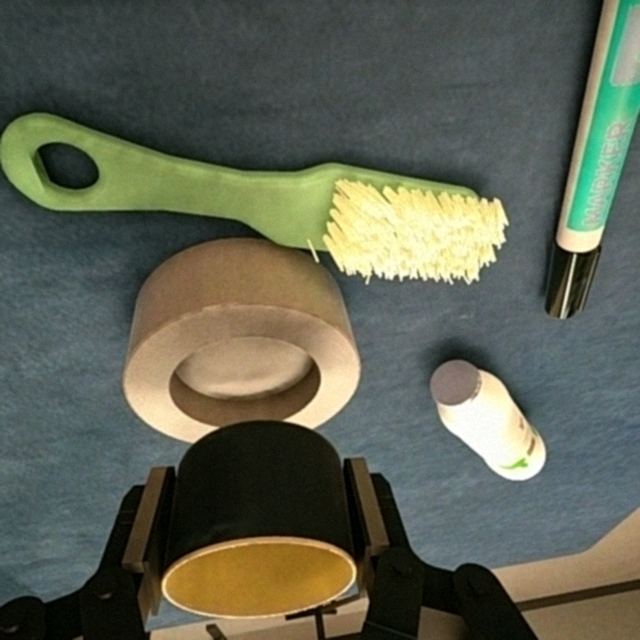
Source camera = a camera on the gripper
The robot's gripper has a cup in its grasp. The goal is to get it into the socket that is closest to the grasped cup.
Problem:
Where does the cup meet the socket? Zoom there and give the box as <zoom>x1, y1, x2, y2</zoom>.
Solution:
<zoom>70, 240, 440, 610</zoom>
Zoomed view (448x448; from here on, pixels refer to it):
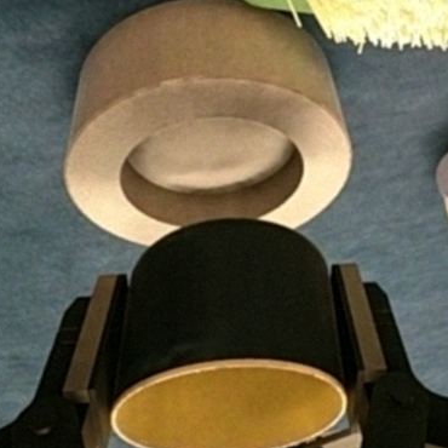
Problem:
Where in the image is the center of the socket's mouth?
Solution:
(214, 179)
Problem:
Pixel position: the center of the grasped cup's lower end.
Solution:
(231, 267)
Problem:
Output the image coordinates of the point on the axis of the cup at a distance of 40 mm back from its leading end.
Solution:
(231, 411)
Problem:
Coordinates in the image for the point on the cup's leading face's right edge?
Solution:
(319, 263)
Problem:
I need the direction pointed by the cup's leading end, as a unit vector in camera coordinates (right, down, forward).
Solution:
[-0.10, -0.65, 0.75]
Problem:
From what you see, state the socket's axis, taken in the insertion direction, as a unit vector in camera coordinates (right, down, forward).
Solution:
[-0.15, -0.71, 0.69]
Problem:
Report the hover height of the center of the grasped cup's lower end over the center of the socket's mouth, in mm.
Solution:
30 mm
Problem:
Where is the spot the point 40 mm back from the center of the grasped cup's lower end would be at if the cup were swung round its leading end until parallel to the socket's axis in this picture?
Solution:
(242, 414)
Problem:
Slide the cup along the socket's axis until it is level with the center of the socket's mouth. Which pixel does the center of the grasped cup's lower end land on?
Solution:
(225, 186)
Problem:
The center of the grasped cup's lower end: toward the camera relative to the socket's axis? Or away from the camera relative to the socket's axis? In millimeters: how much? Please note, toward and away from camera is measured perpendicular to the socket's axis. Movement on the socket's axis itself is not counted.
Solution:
away, 4 mm
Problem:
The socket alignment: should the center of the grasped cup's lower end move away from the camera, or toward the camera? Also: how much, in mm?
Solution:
toward, 4 mm
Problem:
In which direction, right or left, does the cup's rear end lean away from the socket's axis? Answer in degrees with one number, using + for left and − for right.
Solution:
3.6
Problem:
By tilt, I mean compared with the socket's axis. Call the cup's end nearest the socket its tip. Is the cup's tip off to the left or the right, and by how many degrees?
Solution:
The right, 3.6°
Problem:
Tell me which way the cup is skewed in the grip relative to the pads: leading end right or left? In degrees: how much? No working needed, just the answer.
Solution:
left, 0.1 degrees
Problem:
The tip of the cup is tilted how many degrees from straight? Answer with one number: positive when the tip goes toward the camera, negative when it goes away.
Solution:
-4.4°
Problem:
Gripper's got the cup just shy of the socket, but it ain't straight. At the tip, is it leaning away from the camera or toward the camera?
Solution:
Away
